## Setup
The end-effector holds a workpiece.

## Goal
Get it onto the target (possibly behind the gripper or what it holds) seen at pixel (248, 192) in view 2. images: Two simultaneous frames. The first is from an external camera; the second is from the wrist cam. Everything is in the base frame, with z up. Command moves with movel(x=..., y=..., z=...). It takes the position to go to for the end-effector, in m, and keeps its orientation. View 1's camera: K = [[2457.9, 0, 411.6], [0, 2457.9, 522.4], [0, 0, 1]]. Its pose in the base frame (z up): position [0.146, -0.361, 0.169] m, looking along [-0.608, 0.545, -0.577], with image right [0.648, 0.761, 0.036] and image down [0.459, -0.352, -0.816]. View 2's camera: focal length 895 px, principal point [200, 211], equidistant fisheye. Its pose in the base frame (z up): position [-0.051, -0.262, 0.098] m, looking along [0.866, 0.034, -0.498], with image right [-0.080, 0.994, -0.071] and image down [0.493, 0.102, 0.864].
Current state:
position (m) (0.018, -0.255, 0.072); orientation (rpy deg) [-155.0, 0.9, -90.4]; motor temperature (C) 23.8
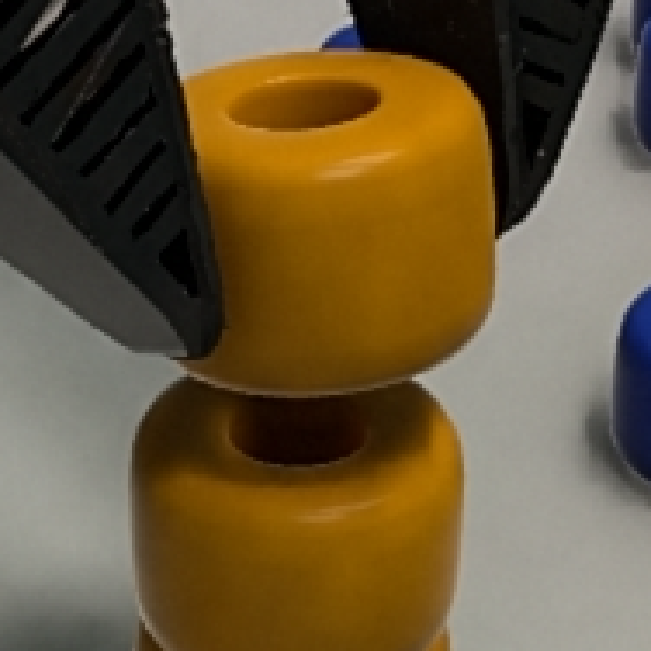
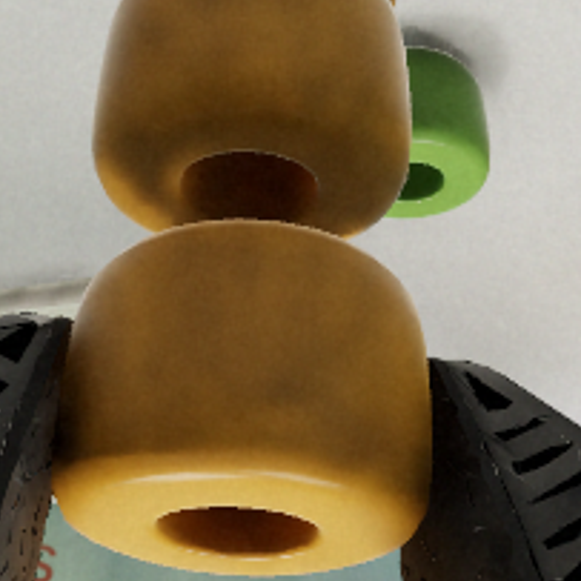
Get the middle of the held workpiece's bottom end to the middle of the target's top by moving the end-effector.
movel(x=0.016, y=-0.256, z=0.062)
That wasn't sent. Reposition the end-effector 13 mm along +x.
movel(x=0.031, y=-0.255, z=0.072)
